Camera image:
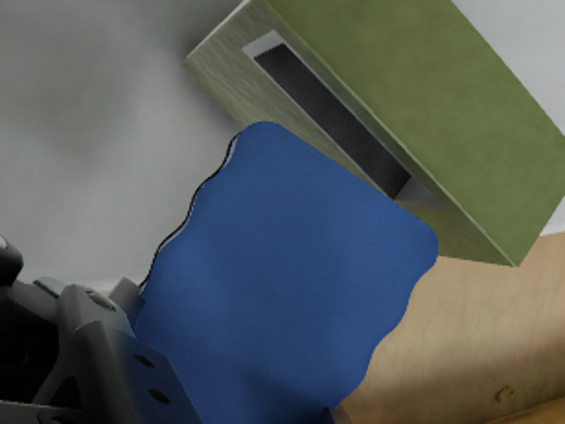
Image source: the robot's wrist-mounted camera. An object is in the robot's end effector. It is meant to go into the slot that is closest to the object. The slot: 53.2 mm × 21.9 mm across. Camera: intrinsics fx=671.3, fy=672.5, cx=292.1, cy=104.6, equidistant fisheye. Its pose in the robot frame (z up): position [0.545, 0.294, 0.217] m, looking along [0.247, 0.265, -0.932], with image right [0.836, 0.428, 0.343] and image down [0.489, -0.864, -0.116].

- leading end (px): (346, 175)
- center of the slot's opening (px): (342, 128)
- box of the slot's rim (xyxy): [252, 40, 435, 201]
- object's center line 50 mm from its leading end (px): (226, 359)
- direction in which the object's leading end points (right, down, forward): [0.54, -0.81, 0.20]
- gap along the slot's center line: 10.5 mm
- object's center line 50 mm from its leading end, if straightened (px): (202, 345)
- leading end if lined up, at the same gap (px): (315, 159)
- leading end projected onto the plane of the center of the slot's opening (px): (373, 142)
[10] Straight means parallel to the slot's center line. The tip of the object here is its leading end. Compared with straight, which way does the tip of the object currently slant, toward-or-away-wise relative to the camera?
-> Toward the camera
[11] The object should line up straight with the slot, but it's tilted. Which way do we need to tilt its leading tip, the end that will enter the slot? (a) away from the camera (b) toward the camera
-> a
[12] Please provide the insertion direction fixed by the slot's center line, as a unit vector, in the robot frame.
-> [0.26, 0.96, 0.00]
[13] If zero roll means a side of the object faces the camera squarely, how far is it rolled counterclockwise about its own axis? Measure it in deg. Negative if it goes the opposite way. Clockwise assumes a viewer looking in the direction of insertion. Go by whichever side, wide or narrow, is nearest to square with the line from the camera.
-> -10
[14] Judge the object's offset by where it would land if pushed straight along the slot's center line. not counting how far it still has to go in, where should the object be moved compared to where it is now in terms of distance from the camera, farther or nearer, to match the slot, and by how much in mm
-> farther, 6.2 mm
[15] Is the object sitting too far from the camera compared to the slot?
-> No
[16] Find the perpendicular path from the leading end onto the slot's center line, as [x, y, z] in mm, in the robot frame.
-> [-5.6, 1.5, -8.2]
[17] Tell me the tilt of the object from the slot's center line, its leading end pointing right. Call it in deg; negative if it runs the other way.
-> -7
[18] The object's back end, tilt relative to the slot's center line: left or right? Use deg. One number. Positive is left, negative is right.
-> -7
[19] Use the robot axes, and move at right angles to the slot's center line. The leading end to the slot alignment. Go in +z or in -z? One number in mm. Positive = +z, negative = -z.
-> -8.2
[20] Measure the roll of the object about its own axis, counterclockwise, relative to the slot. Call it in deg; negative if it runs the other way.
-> 9
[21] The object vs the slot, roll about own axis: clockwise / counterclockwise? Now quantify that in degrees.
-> counterclockwise, 9°
